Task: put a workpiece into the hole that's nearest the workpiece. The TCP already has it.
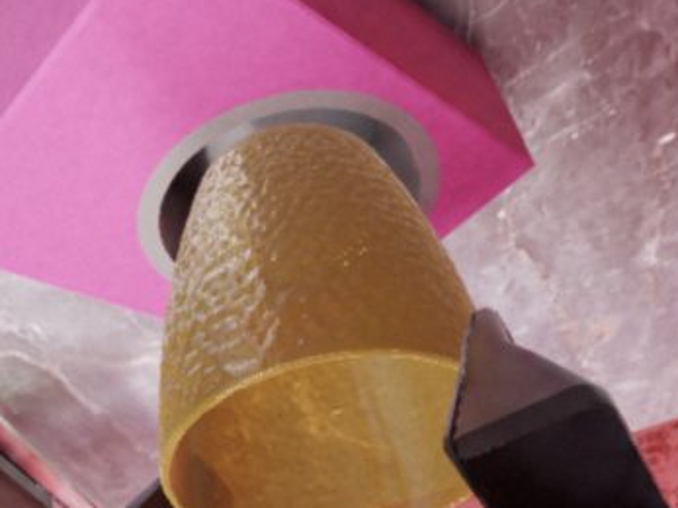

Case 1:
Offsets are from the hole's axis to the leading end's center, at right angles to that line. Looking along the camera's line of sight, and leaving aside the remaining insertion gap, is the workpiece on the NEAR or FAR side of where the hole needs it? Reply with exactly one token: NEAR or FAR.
NEAR

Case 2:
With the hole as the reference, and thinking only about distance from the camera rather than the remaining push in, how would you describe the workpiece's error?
Closer to the camera than the target

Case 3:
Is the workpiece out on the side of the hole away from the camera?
No

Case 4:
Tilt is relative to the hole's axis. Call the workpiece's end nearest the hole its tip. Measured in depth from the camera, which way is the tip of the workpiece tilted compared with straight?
Away from the camera

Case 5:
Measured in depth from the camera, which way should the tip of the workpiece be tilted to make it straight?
Toward the camera

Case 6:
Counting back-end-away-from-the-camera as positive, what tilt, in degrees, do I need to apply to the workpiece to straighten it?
7 degrees

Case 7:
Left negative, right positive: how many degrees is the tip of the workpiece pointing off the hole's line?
5°

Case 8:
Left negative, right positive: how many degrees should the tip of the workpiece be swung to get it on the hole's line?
-5°

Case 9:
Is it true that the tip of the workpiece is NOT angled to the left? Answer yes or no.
yes
